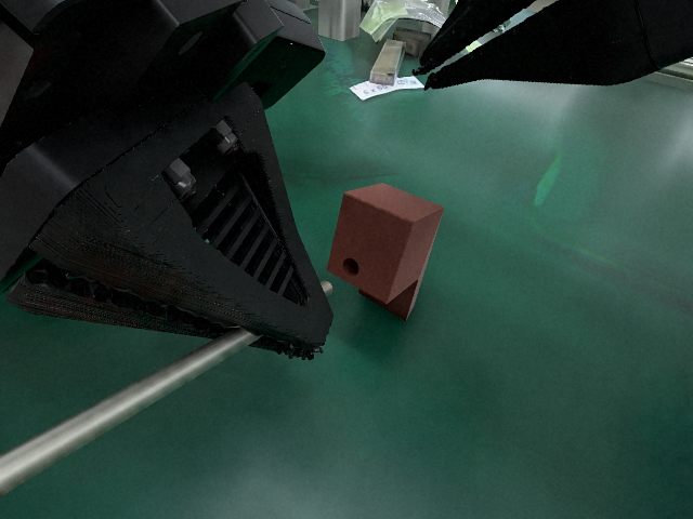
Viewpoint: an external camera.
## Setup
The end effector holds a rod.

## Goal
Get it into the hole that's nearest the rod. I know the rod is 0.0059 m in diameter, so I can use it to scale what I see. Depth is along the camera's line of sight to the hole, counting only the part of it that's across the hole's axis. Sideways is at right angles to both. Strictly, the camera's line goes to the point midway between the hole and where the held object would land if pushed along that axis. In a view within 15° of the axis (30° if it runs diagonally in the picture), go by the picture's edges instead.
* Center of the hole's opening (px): (350, 267)
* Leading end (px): (326, 287)
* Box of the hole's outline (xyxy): [342, 258, 358, 276]
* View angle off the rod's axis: 38.0°
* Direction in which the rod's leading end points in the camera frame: [0.49, -0.24, 0.84]
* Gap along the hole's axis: 28.9 mm
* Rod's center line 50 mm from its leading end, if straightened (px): (218, 349)
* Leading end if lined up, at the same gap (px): (310, 288)
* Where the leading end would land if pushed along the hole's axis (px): (365, 265)
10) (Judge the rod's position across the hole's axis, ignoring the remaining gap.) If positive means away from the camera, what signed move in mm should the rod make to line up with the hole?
+7.8 mm
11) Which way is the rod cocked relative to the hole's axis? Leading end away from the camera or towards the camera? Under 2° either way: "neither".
Away
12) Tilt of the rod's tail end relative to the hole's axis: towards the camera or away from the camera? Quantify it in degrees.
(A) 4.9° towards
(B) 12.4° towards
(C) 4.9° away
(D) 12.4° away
A
